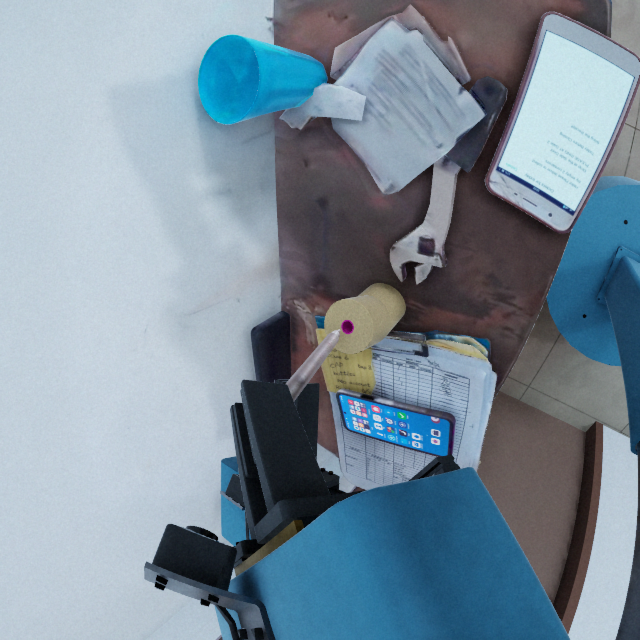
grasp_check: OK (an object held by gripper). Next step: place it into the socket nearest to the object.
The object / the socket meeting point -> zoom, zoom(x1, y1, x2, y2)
zoom(290, 270, 390, 370)
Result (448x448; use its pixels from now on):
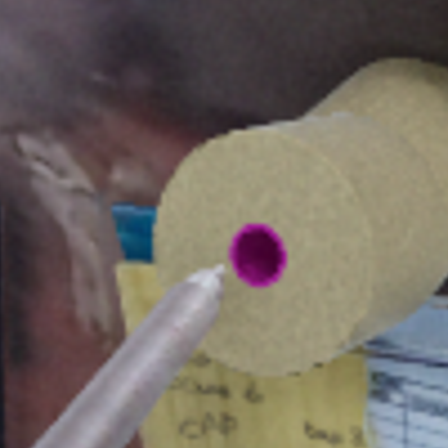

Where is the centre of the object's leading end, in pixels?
[222, 267]

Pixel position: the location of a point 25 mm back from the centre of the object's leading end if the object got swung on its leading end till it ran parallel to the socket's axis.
[148, 292]

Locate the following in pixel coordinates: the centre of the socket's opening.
[257, 255]

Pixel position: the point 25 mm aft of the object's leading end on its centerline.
[184, 316]

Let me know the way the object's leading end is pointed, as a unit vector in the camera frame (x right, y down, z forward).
[0.32, -0.30, 0.90]

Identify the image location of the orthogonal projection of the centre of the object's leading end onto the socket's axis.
[214, 270]

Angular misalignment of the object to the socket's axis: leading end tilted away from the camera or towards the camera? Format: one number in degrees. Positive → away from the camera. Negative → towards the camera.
11

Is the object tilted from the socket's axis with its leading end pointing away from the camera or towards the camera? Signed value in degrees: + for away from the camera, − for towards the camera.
11

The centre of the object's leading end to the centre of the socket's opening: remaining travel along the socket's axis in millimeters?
16.7 mm

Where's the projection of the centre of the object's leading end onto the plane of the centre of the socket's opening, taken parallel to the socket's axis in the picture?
[265, 253]

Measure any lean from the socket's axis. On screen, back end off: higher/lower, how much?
Lower, 13°

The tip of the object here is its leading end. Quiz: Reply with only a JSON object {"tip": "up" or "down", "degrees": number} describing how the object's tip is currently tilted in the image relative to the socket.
{"tip": "up", "degrees": 13}

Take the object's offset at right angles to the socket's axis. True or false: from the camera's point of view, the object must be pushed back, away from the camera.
True

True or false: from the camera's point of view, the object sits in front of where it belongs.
True

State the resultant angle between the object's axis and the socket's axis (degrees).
17
